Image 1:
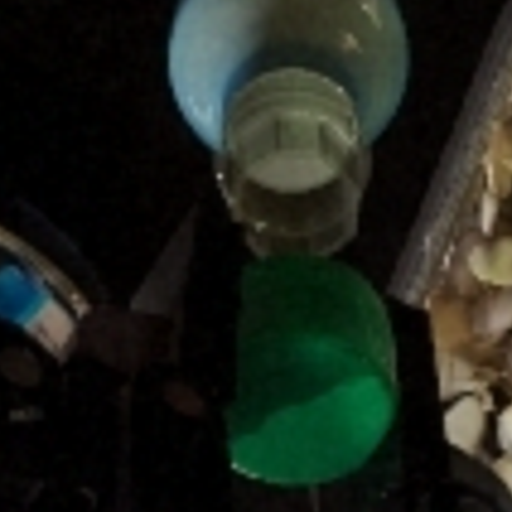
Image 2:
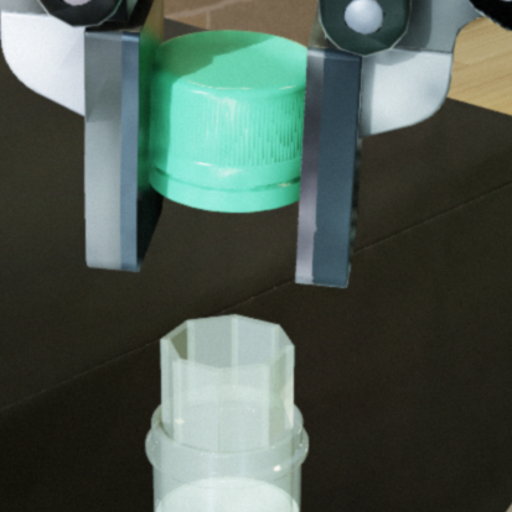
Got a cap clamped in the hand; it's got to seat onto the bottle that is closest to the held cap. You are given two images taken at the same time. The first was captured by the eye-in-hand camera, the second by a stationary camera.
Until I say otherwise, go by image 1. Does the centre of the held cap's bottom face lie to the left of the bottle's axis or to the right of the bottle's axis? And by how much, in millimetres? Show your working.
Leading end at (294, 329), bottle at (295, 208)
Gap along the axis ≈ 29.4 mm
Pushed straight on, it lands at (290, 232)
Its miss has a component of 6.0 px to the left
Scale that way ≈ 6.51 px/mm
Offset = 6.0 / 6.51 = 0.9 mm
Final answer: 0.9 mm left
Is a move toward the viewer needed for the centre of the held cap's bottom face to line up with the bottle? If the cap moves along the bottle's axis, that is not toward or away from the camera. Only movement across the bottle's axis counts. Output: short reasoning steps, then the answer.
Image 1: leading end at (294, 329), bottle at (295, 208)
Image 2: leading end at (232, 175), bottle at (227, 342)
Let g be the gap along the axis, d the offset away from image 1's camera, and s the offset to the right in image 1
s ≈ -0.9 mm
In image 1 it looks 16.5 mm out along the axis: 0.44 g + 0.9 d = 16.5
In image 2 it looks 24.6 mm out along the axis: 0.9 g - 0.4 d + 0.17 s = 24.6
Solving: g = 29.3 mm, d = 4.0 mm
Final answer: yes
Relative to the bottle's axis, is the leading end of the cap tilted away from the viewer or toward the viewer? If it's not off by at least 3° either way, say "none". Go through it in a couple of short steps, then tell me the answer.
If it were straight, the cap would be seen about 31° from end-on
It's seen about 35° from end-on
Its tail end leans 35 - 31 = 4° away from the viewer, so its leading end points toward the viewer
Final answer: toward
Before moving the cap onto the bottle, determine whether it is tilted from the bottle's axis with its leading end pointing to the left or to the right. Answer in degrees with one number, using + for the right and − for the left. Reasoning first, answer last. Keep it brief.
Leading end at (294, 329)
10 mm back along its center line: (295, 374)
If it were straight, that would be at (296, 369)
The difference has a component of 0.4 px to the left
At about 7.79 px/mm, that's 0.4 / 7.79 = 0.1 mm
Its tail end leans asin(0.1 / 10) = 1° that way, so its leading end points to the right
Final answer: 1
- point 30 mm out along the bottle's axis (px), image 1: (300, 305)
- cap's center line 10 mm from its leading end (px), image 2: (234, 113)
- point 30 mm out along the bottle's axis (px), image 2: (227, 162)
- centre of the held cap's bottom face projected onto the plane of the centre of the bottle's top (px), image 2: (232, 354)
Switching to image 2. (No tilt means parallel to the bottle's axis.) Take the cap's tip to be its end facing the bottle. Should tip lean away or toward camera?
toward
